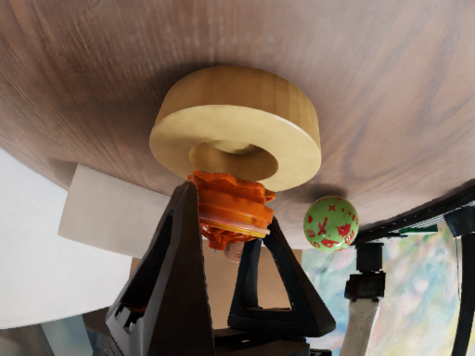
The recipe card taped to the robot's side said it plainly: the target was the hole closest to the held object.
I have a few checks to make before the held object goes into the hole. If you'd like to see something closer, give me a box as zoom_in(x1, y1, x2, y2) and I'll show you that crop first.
zoom_in(90, 100, 310, 320)
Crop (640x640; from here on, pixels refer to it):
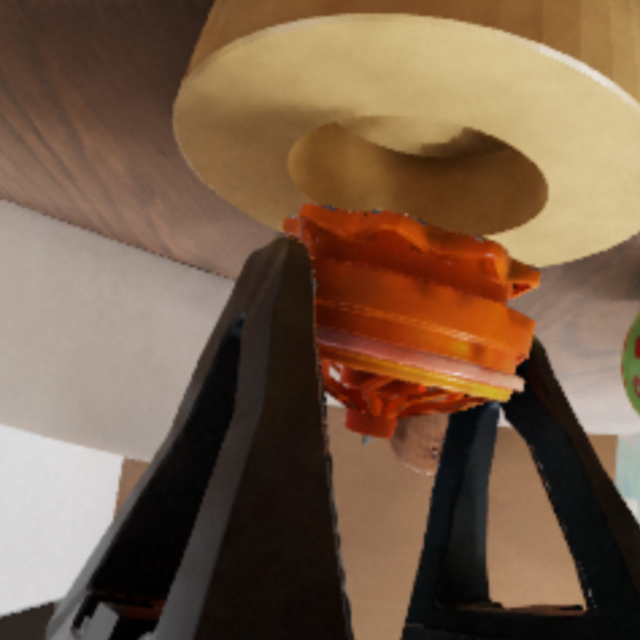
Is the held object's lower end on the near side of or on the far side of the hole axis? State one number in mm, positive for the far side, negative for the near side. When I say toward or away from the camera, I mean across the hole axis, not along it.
-3.8
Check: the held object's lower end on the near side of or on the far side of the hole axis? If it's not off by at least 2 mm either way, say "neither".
near side
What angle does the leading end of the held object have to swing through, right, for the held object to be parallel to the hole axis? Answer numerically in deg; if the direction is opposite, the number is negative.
-6
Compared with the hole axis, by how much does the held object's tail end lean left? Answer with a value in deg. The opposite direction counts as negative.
+6
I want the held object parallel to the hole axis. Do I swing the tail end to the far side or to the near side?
near side
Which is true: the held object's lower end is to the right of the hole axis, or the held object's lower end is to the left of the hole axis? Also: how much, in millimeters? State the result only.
right, 0.6 mm
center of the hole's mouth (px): (416, 188)
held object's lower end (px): (411, 248)
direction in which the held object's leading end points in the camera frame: [0.22, -0.94, 0.25]
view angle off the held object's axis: 78 degrees
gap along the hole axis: 14.7 mm
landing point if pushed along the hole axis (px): (421, 180)
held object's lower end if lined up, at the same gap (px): (407, 255)
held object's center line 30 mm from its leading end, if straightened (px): (390, 406)
